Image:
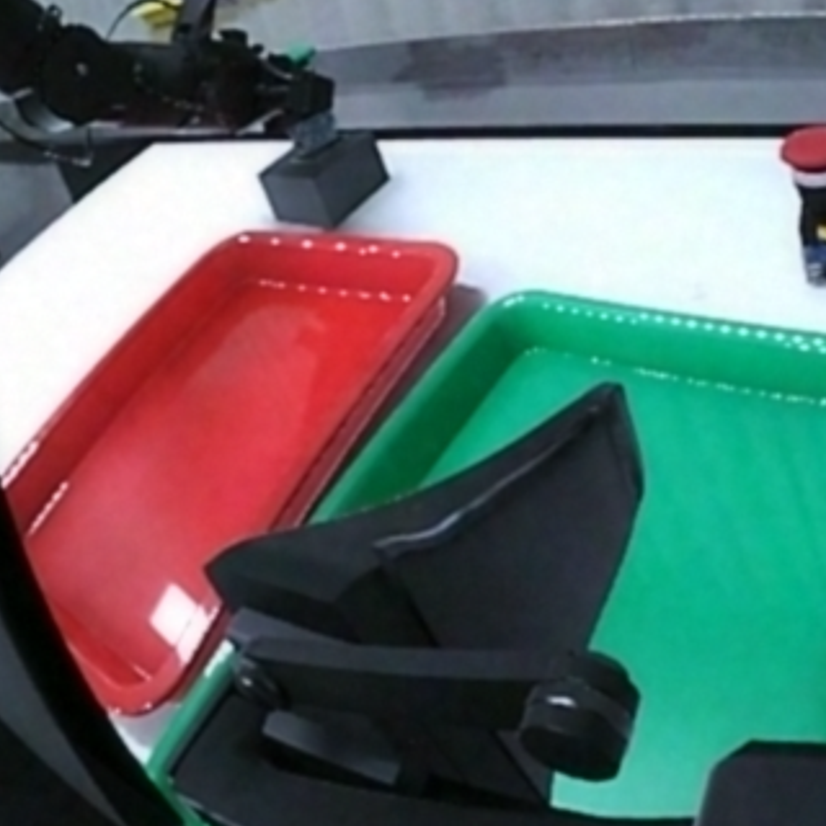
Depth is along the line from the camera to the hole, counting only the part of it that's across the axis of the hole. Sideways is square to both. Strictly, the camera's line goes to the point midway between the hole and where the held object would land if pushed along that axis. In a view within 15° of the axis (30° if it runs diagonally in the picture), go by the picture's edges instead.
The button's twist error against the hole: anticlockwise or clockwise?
The twist error is clockwise.
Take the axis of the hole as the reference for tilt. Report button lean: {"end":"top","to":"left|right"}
{"end":"top","to":"right"}
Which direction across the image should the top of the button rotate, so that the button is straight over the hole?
Left
